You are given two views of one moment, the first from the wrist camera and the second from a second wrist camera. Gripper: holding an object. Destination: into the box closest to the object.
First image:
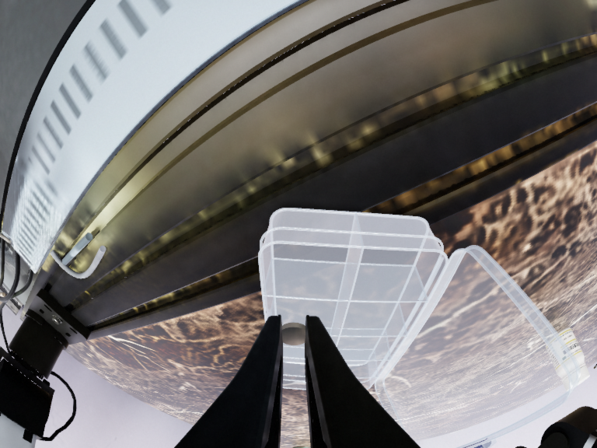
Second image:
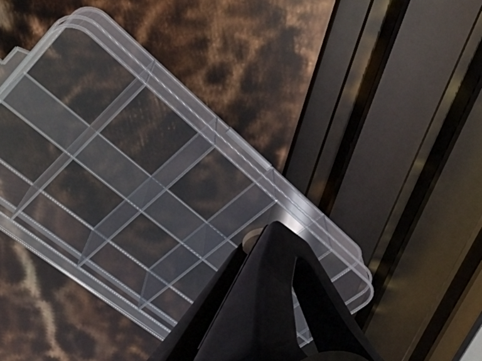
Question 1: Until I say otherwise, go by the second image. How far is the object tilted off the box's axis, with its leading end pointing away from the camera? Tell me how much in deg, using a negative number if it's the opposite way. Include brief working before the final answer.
Leading end at [262, 239]
10 mm back along its center line: [264, 264]
If it were straight, that would be at [263, 261]
The difference has a component of 3.8 px further from the camera
At about 2.77 px/mm, that's 3.8 / 2.77 = 1.4 mm
Its tail end leans asin(1.4 / 10) = 8° that way, so its leading end points nearer to the camera
Final answer: -8

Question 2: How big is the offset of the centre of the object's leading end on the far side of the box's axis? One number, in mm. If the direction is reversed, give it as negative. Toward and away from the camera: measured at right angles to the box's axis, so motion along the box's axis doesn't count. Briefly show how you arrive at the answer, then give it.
The second image: leading end at [262, 239], box at [207, 205]
The first image: leading end at [293, 329], box at [302, 347]
Let g be the gap along the axis, d the offset away from the second image's camera, and s the offset to the right in the second image
s ≈ 16.3 mm
In the second image it looks 8.4 mm out along the axis: 0.55 g + 0.83 d - 0.07 s = 8.4
In the first image it looks -7.0 mm out along the axis: 0.88 g - 0.32 d - 0.34 s = -7.0
Solving: g = 2.0 mm, d = 10.1 mm
Final answer: 10.1
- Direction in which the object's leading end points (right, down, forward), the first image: [0.00, -0.46, 0.89]
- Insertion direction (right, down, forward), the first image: [0.07, -0.57, 0.82]
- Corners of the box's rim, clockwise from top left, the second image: [142, 211], [214, 147], [273, 200], [202, 257]
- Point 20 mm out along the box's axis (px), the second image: [203, 248]
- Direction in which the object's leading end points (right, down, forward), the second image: [-0.04, -0.63, 0.78]
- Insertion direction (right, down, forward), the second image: [0.01, -0.51, 0.86]
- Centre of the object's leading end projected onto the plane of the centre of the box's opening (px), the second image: [262, 235]
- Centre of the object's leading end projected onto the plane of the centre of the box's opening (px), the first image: [294, 325]

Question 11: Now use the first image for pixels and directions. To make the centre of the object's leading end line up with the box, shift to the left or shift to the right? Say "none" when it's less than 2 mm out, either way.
Right
